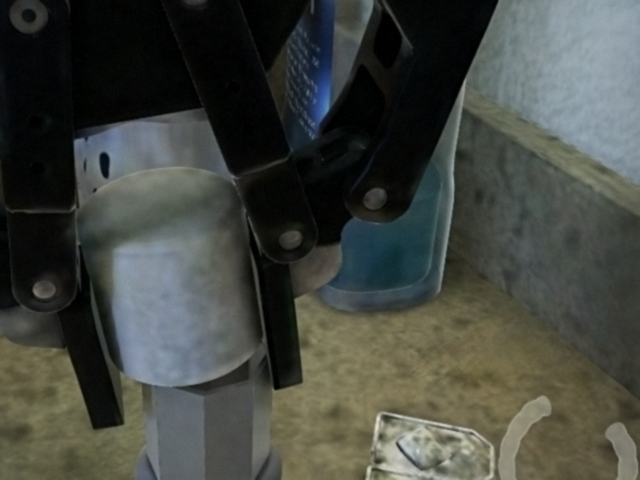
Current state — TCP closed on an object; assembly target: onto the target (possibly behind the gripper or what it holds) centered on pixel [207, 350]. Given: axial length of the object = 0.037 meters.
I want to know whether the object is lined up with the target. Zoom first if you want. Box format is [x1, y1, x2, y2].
[20, 120, 340, 440]
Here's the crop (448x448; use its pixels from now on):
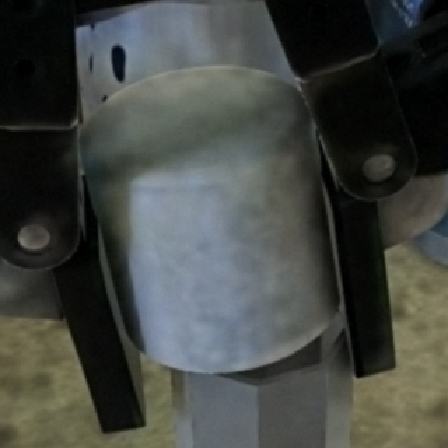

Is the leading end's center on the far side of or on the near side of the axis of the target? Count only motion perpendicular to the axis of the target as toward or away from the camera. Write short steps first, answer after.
Leading end at (234,308), target at (262,323)
Gap along the axis ≈ 1.9 mm
Pushed straight on, it lands at (235,317)
Its miss has a component of 6.7 px to the far side
Scale that way ≈ 3.93 px/mm
Offset = 6.7 / 3.93 = 1.7 mm
Answer: Far side

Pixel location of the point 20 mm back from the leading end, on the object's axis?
(215,206)

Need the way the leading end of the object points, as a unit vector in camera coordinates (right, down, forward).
[0.07, 0.84, 0.54]

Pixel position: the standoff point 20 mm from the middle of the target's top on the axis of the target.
(261,222)

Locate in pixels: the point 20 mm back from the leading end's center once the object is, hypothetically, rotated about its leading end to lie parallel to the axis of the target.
(232,206)
